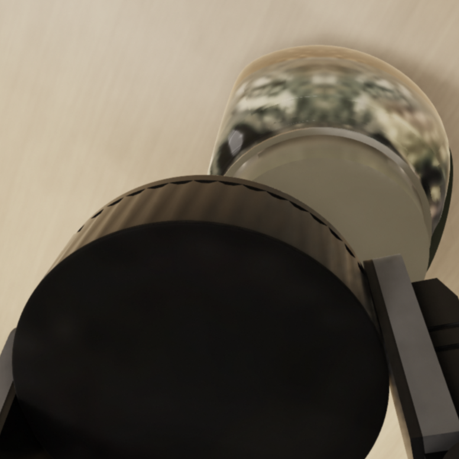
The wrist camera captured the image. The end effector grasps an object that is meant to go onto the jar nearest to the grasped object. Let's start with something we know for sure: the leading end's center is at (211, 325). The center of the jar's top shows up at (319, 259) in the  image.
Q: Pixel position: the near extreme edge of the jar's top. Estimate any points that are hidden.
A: (325, 156)
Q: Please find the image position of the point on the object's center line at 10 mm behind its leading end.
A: (205, 358)
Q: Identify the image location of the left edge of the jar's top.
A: (211, 257)
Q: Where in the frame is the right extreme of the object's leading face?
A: (374, 331)
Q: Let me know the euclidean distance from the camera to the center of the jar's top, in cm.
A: 14.9 cm
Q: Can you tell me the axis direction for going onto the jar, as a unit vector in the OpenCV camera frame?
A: [0.06, -0.39, 0.92]
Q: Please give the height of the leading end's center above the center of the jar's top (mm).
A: 36.7 mm
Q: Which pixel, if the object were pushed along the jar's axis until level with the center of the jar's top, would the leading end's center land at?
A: (227, 242)
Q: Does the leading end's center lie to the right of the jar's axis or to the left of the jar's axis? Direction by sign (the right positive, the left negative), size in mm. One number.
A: -23.6
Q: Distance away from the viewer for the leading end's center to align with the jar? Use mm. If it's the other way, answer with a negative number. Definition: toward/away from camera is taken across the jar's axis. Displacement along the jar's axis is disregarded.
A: 4.4
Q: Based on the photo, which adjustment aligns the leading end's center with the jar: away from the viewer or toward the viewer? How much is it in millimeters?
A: Away, 4.4 mm
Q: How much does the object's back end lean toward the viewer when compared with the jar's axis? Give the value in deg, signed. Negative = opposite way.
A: 0
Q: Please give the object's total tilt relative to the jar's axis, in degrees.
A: 0°
